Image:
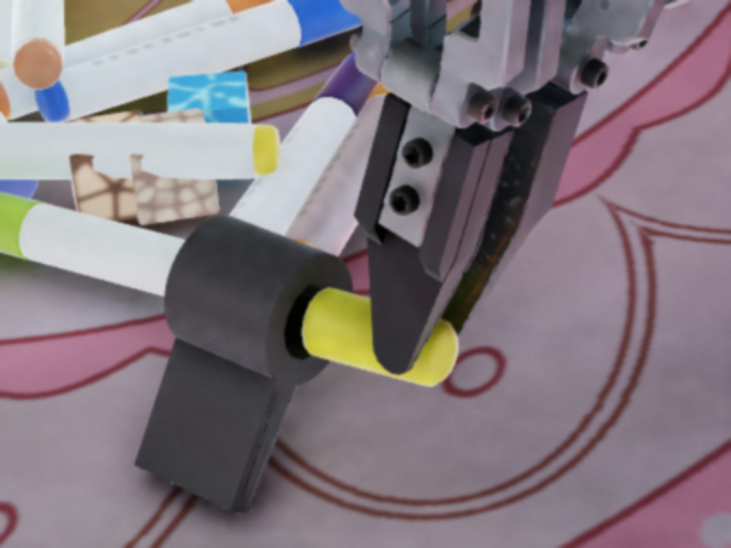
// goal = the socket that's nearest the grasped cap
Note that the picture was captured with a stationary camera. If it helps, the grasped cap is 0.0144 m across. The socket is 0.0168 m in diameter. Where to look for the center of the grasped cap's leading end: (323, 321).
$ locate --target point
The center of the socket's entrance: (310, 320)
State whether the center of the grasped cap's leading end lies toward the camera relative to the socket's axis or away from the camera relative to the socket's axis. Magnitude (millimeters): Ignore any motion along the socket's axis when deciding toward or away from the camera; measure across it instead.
4.4 mm toward

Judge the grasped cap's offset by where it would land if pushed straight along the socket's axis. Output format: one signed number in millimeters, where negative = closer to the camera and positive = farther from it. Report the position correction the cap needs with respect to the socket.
4.4

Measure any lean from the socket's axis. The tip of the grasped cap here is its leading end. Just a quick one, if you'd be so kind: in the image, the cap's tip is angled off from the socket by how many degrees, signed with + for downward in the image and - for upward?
+5°

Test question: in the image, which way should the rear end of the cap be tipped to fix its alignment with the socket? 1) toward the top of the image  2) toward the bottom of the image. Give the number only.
2

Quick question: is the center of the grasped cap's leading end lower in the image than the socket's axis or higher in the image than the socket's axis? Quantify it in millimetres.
0.7 mm higher

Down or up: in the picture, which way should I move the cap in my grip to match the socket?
down
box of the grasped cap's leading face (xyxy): [301, 287, 344, 356]
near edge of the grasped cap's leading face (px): (304, 314)
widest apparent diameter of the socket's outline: 81 px
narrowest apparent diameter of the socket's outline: 46 px
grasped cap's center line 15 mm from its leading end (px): (384, 338)
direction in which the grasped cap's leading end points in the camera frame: [-0.81, -0.21, 0.55]
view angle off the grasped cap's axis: 56°
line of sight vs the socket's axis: 56°
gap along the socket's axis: 5.9 mm
